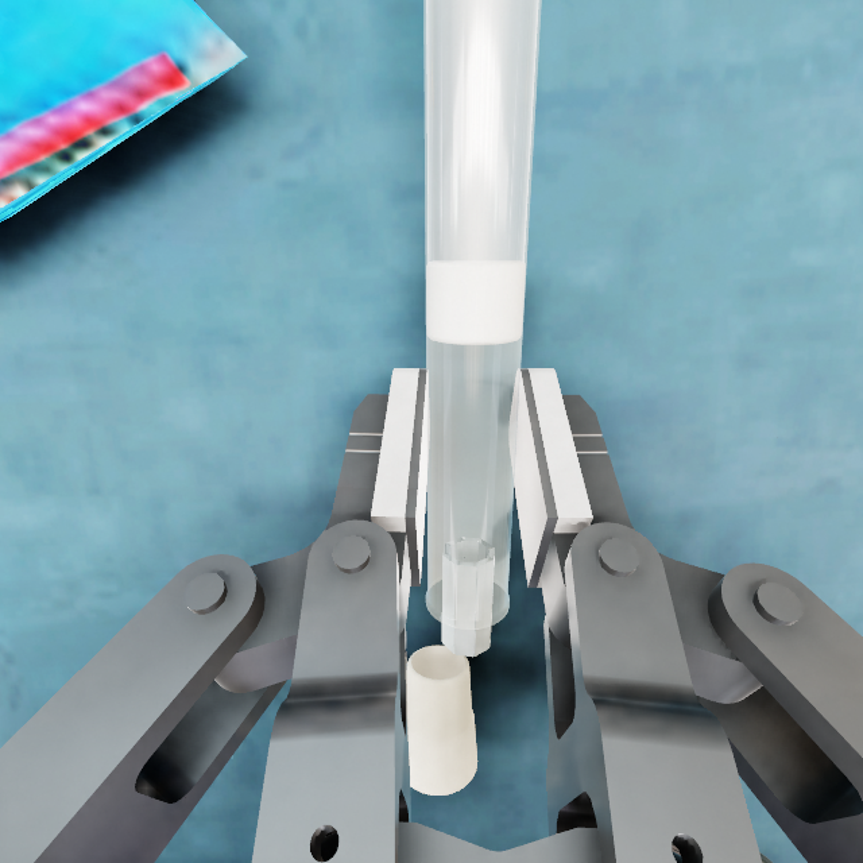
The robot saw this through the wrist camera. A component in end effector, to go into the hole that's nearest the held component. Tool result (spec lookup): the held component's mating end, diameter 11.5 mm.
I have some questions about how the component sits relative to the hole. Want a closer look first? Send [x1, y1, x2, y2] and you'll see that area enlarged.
[340, 480, 640, 780]
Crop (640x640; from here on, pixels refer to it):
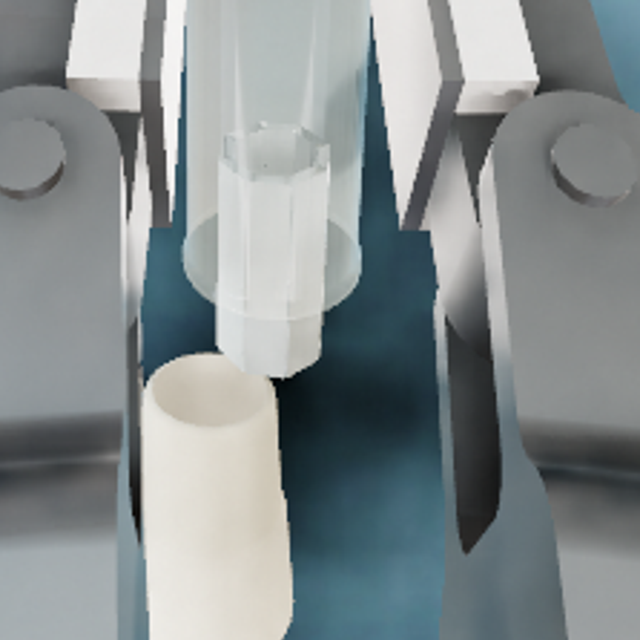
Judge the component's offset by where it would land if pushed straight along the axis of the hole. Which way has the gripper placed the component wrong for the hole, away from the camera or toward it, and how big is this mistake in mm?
Away from the camera, 3.9 mm.
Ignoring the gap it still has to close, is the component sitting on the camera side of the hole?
No
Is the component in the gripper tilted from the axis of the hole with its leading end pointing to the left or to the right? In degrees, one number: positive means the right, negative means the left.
0.2
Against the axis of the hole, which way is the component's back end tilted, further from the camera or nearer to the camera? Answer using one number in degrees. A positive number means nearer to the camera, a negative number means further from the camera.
10.2
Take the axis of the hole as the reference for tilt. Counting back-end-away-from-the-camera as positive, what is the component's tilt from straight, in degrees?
-10.2 degrees
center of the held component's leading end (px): (269, 337)
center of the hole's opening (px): (209, 388)
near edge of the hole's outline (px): (207, 427)
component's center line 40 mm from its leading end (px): (277, 18)
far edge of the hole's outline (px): (212, 354)
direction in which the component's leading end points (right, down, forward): [0.00, 0.94, 0.33]
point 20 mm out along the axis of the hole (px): (211, 219)
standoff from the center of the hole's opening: 0.40 cm
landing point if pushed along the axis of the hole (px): (269, 369)
